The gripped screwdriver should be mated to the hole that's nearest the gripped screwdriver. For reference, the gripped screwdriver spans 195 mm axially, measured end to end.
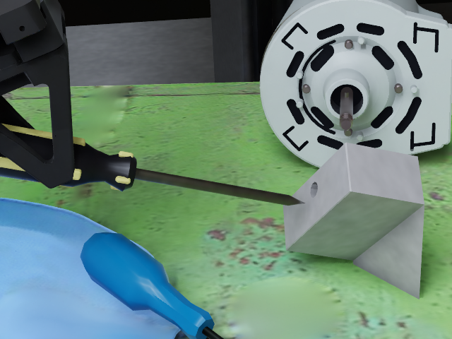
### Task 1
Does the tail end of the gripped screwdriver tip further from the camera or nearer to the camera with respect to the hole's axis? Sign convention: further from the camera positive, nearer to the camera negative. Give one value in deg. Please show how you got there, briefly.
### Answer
If it were straight, the gripped screwdriver would be seen about 65° from end-on
It's seen about 70° from end-on
Its tail end leans 70 - 65 = 5° further from the camera, so its leading end points nearer to the camera
Answer: 5
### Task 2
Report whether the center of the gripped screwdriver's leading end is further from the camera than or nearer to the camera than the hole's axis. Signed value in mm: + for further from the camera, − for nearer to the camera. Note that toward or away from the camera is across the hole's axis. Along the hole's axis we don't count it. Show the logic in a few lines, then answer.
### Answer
Leading end at [305, 203], hole at [314, 189]
Gap along the axis ≈ 4.7 mm
Pushed straight in, it lands at [313, 204]
Its miss has a component of 1.7 px nearer to the camera
Scale that way ≈ 0.79 px/mm
Offset = 1.7 / 0.79 = 2.2 mm
Answer: -2.2
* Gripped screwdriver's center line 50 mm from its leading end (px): [218, 188]
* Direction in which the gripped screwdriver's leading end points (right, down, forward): [0.95, 0.17, 0.26]
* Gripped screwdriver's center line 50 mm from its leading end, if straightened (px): [221, 189]
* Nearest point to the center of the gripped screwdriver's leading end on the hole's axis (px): [306, 188]
